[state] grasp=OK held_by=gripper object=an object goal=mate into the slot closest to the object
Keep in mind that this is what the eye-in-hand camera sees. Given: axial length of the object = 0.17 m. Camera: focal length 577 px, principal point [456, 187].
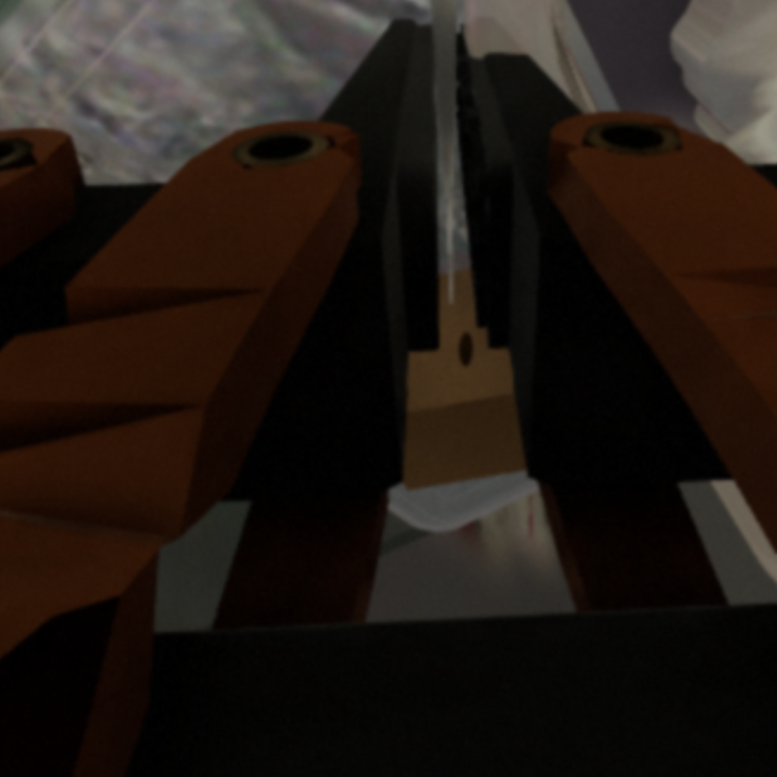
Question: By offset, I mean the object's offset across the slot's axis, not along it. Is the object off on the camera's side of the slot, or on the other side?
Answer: the other side

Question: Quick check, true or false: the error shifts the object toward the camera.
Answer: False

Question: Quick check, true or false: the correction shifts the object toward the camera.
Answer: True

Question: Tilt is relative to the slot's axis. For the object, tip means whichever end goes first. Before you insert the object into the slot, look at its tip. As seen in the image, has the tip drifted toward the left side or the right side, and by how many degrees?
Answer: The left side, 13.7 degrees

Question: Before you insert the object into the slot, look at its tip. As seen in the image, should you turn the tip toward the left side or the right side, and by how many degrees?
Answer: The right side, 13.7 degrees

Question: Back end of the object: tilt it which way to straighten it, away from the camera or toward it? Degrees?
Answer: Toward the camera, 4.1°
